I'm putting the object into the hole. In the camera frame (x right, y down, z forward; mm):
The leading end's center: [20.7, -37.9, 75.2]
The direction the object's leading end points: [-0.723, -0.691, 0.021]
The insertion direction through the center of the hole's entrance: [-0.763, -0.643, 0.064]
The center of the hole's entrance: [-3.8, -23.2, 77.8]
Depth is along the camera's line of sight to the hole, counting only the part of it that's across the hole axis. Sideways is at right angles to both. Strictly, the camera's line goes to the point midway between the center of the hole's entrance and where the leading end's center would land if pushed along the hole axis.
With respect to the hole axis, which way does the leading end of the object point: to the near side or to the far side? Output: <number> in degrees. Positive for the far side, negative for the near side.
-1
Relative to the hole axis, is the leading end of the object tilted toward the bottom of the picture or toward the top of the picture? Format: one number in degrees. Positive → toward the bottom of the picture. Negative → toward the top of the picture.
-4
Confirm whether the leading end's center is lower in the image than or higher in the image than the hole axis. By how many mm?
26.0 mm higher
